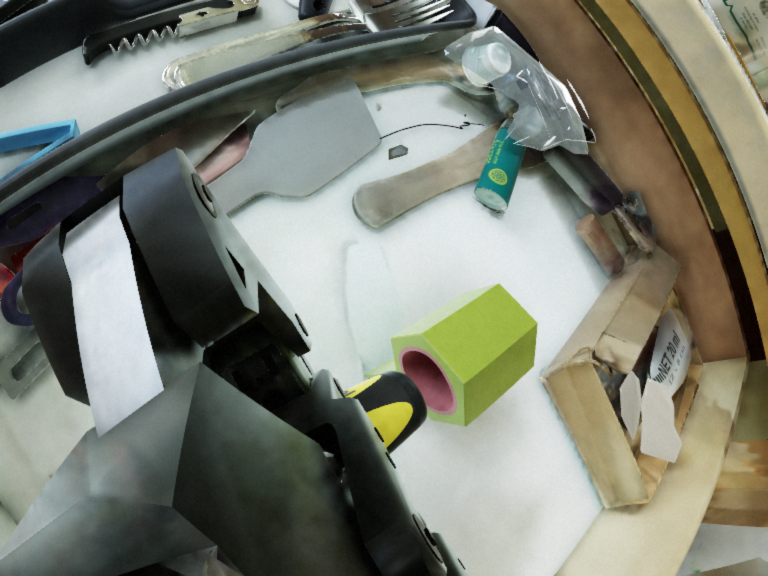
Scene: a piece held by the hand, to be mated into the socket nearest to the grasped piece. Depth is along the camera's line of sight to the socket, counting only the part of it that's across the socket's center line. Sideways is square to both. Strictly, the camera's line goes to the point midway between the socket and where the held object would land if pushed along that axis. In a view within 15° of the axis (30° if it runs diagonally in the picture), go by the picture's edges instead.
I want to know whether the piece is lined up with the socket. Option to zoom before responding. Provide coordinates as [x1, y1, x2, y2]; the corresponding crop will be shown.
[360, 290, 510, 440]
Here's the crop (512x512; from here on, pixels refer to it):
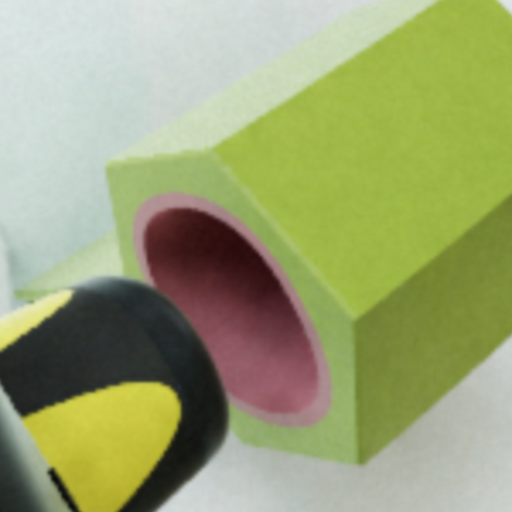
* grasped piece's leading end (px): [177, 348]
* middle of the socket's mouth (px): [227, 313]
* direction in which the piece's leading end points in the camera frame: [0.78, -0.40, 0.48]
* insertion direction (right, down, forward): [0.78, -0.41, 0.48]
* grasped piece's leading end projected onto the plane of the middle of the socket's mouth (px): [259, 290]
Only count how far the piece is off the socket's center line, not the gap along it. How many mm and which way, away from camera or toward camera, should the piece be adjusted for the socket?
9.7 mm away from the camera.
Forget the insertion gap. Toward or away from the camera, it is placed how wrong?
Too much toward the camera
